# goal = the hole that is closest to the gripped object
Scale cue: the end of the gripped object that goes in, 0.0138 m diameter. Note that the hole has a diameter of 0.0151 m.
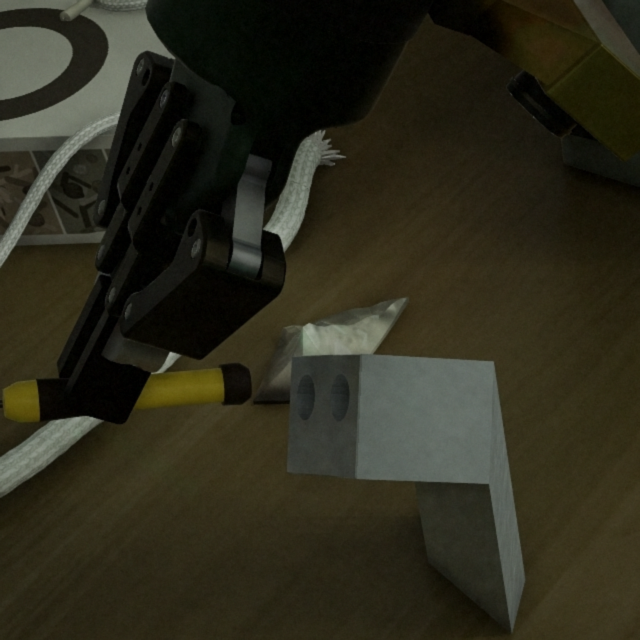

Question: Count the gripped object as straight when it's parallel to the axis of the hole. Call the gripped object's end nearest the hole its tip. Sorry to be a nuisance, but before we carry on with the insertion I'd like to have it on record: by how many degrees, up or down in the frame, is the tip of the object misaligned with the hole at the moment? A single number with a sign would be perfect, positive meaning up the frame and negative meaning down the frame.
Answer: +8°
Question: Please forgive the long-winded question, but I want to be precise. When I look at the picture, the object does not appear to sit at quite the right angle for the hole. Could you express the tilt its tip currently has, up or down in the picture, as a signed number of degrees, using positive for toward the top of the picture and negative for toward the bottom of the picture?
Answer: +8°
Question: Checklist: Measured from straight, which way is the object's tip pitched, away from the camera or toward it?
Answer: The tip is pitched 13° toward the camera.
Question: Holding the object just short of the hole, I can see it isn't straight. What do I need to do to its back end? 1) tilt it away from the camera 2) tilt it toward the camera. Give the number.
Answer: 2
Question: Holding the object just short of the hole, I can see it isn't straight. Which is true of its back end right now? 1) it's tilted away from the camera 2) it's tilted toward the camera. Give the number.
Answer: 1
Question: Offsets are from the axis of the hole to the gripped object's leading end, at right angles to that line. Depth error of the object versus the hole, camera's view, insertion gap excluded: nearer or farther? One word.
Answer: nearer
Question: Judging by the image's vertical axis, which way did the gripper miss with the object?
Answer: Up
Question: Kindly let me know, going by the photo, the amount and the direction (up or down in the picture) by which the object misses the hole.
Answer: Up, 3.9 mm
